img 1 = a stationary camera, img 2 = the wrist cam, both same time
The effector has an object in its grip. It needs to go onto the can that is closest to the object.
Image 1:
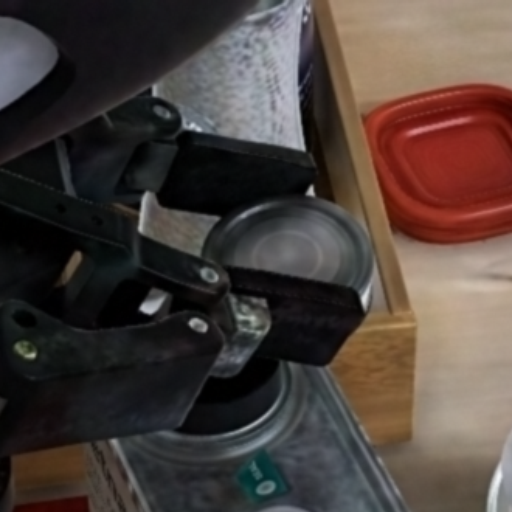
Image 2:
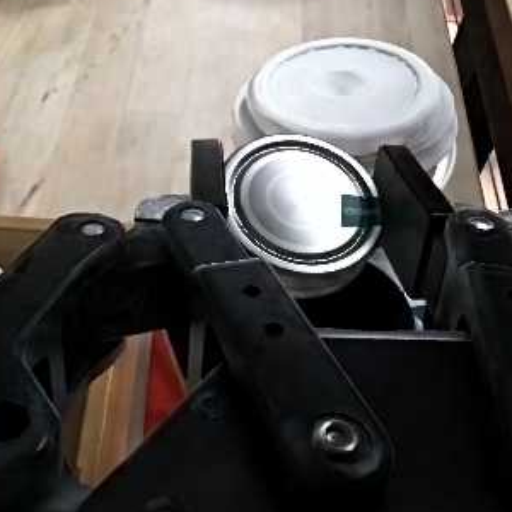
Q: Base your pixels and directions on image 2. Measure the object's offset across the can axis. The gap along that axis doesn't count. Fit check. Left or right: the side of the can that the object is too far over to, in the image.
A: Left
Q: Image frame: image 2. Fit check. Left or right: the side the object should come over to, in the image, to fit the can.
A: Right
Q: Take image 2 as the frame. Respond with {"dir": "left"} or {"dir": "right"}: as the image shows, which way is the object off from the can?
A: {"dir": "left"}
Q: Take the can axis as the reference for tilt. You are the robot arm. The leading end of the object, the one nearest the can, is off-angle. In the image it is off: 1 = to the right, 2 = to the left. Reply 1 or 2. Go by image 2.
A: 2
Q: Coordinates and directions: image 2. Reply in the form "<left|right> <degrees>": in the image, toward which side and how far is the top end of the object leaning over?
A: right 7
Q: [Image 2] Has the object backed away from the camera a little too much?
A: Yes
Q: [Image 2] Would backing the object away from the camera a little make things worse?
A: Yes
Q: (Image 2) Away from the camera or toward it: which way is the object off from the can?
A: away
